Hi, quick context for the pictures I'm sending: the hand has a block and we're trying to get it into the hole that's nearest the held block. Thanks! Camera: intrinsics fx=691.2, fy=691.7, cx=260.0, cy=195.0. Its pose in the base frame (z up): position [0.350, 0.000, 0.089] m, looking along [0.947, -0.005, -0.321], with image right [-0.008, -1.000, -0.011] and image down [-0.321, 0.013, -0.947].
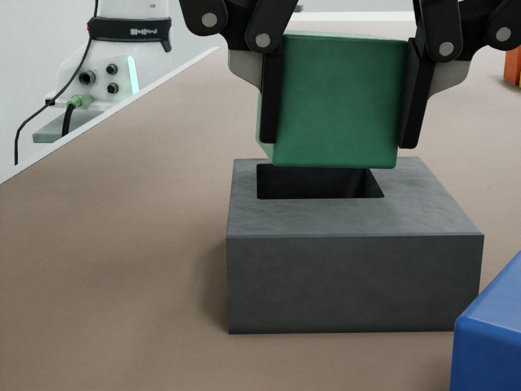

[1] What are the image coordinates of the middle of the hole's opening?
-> (315, 179)

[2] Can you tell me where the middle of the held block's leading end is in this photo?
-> (320, 155)

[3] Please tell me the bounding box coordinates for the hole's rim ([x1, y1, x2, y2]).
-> [256, 162, 385, 199]

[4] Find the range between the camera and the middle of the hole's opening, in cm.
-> 29.6 cm

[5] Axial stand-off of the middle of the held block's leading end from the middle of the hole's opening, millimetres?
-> 10.5 mm

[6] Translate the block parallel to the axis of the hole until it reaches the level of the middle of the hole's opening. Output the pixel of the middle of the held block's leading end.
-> (320, 179)

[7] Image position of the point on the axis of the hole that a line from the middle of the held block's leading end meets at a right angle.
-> (316, 155)

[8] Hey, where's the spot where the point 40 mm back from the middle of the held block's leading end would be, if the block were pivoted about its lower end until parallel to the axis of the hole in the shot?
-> (322, 59)

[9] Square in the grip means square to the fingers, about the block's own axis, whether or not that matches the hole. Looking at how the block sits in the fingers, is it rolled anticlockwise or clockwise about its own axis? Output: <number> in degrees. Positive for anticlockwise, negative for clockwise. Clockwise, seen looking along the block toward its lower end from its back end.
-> 7

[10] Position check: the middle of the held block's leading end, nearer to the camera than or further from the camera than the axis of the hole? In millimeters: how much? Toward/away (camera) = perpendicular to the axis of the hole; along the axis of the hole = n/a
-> further, 0.6 mm

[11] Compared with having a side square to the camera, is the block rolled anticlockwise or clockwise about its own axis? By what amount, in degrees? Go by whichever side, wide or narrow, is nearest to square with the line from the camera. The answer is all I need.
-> anticlockwise, 14°

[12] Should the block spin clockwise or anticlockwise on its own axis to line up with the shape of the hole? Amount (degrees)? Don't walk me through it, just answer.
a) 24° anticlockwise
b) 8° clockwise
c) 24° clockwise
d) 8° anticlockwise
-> b

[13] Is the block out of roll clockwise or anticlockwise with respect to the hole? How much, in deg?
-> anticlockwise, 8°

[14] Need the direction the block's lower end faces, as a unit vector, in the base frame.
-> [-0.06, 0.07, -1.00]

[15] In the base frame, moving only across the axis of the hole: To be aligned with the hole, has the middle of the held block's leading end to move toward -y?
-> no

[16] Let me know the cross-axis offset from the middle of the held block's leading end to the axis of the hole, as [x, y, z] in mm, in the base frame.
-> [-0.5, 2.0, 0.0]

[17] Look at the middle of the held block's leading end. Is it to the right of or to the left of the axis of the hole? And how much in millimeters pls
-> right, 2.0 mm

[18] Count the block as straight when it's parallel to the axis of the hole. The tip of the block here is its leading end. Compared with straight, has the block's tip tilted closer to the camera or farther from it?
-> Closer to the camera.

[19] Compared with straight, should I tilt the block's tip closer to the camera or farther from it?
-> Farther from the camera.

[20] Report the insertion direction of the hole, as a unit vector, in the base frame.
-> [0.00, 0.00, -1.00]

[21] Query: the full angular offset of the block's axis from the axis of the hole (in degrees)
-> 5°
